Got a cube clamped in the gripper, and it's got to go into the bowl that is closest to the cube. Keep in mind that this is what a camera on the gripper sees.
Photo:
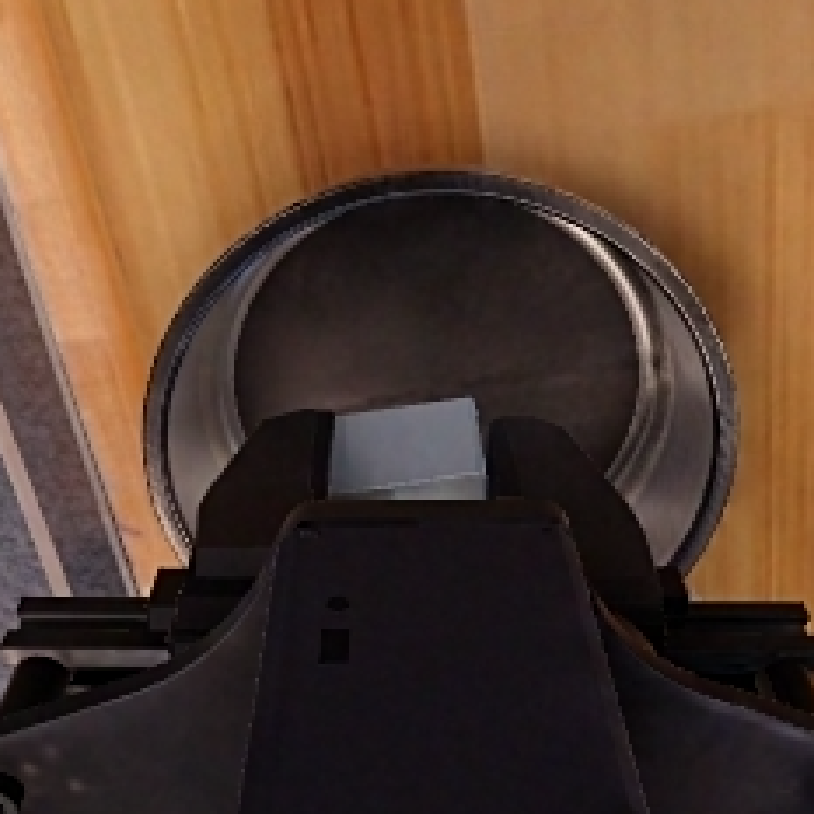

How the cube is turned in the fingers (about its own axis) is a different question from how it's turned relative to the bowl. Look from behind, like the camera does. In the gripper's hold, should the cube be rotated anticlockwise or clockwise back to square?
It should be rotated clockwise by 11 degrees.

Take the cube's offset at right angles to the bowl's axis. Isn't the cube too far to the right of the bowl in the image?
No
